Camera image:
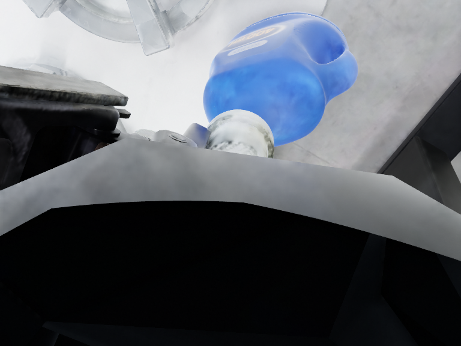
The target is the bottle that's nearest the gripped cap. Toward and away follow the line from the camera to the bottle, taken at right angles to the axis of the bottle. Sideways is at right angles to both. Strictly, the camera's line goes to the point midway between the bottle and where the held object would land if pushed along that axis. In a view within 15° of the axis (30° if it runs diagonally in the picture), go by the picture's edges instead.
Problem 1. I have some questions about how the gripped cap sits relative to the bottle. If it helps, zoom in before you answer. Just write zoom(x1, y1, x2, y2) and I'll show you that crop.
zoom(150, 100, 290, 240)
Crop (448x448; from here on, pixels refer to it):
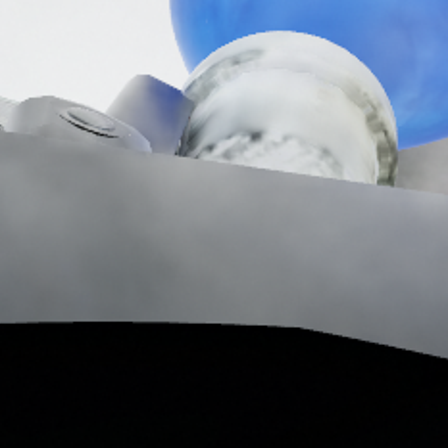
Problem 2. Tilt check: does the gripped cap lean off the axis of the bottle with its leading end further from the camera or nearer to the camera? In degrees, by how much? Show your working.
If it were straight, the gripped cap would be seen about 28° from end-on
It's seen about 20° from end-on
Its tail end leans 28 - 20 = 8° nearer to the camera, so its leading end points further from the camera
So: 8° further
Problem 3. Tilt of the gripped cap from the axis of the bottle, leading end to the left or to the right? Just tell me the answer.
Left
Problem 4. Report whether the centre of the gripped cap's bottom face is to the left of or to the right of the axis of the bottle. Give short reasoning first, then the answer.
Leading end at (283, 140), bottle at (352, 64)
Gap along the axis ≈ 25.1 mm
Pushed straight on, it lands at (323, 57)
Its miss has a component of 28.4 px to the left
Scale that way ≈ 7.9 px/mm
Offset = 28.4 / 7.9 = 3.6 mm
So: Left
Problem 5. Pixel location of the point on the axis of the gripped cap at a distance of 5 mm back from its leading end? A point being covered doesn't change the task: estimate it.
(279, 155)
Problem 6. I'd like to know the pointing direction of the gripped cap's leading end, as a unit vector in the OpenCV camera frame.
[0.08, -0.40, 0.91]
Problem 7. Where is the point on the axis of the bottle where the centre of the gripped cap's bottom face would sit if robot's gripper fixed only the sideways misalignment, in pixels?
(315, 147)
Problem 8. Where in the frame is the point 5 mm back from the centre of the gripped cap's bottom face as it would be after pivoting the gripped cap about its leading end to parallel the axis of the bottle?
(273, 159)
